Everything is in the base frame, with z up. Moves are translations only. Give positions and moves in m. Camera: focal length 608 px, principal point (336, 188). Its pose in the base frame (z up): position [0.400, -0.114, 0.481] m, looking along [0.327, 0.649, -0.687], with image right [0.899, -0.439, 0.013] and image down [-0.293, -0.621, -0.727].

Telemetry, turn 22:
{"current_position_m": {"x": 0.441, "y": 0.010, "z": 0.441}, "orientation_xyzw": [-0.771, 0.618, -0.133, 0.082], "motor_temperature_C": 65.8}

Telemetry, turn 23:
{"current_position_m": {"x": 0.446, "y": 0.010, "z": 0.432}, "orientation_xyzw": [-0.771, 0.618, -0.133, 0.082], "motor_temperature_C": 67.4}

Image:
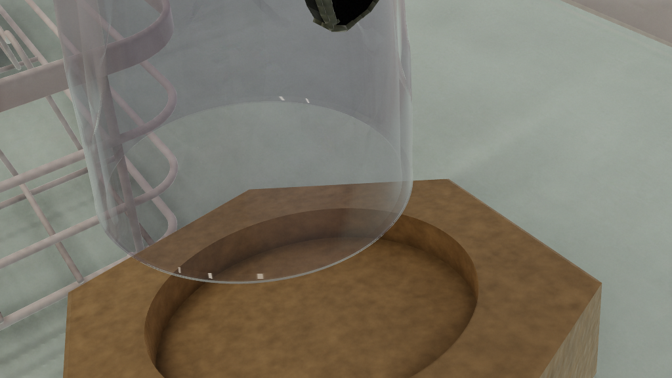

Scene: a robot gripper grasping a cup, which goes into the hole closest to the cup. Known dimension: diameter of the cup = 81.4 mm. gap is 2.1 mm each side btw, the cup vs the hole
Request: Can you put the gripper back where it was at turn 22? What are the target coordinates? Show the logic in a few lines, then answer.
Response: Now at {"x": 0.446, "y": 0.010, "z": 0.432}
Move by {"x": -0.005, "y": 0.000, "z": 0.009}
x: 0.446 - 0.005 = 0.441
y: 0.010 + 0.000 = 0.010
z: 0.432 + 0.009 = 0.441
Answer: {"x": 0.441, "y": 0.010, "z": 0.441}
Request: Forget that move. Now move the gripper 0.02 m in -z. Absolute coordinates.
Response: {"x": 0.446, "y": 0.010, "z": 0.412}
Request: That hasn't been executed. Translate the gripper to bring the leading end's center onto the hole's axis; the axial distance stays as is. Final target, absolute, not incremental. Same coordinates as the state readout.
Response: {"x": 0.450, "y": -0.006, "z": 0.438}
